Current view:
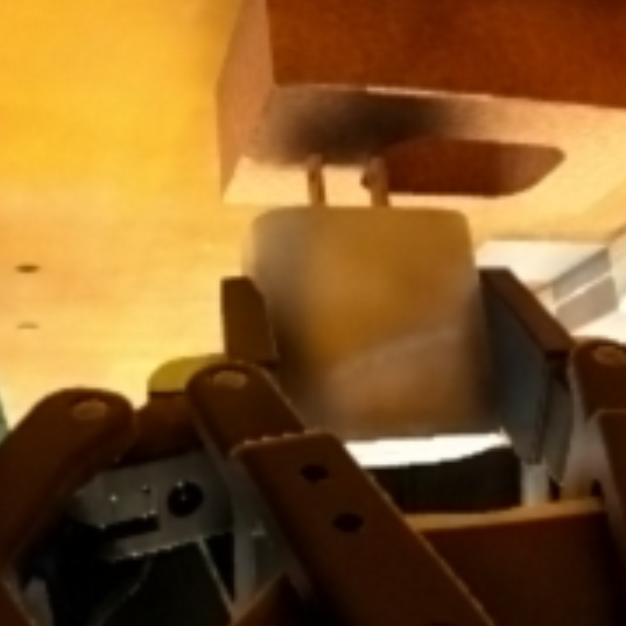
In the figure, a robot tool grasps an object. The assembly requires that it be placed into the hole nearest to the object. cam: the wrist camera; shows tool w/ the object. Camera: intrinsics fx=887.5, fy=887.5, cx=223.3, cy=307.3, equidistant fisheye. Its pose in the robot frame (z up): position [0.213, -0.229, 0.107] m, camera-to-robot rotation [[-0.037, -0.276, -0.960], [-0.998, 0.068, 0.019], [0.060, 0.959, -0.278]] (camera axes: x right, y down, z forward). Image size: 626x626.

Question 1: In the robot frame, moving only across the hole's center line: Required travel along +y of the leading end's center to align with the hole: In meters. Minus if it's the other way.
-0.0282
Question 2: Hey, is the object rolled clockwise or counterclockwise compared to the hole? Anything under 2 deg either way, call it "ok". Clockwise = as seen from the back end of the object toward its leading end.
ok
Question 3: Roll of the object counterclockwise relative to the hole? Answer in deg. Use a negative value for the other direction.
-1
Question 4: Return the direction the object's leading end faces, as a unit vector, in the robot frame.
[-0.03, 0.01, -1.00]
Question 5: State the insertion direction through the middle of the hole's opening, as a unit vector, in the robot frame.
[0.00, 0.00, -1.00]
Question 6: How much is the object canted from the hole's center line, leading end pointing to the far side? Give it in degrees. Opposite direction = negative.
1
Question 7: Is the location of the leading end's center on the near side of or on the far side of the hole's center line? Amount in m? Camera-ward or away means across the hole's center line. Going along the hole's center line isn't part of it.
0.0215 m to the near side
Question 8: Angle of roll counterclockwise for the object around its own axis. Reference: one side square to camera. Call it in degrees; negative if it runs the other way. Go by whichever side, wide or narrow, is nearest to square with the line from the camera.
-21
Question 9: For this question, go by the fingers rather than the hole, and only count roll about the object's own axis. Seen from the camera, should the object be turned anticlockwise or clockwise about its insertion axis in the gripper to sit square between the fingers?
Anticlockwise
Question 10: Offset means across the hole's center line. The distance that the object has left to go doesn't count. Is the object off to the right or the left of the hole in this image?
The left
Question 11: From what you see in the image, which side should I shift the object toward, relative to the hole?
The right
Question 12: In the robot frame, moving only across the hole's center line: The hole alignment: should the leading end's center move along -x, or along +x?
-x
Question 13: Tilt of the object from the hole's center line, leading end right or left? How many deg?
1 deg left
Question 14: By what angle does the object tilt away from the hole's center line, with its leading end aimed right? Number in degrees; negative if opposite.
-1
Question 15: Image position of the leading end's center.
(343, 159)
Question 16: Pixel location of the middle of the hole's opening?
(463, 170)
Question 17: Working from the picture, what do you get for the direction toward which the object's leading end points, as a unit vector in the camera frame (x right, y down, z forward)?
[-0.07, -0.95, 0.30]
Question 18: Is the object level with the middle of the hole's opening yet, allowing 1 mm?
no
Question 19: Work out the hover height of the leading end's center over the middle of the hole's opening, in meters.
0.0034
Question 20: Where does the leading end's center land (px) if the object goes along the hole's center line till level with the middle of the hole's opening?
(341, 143)
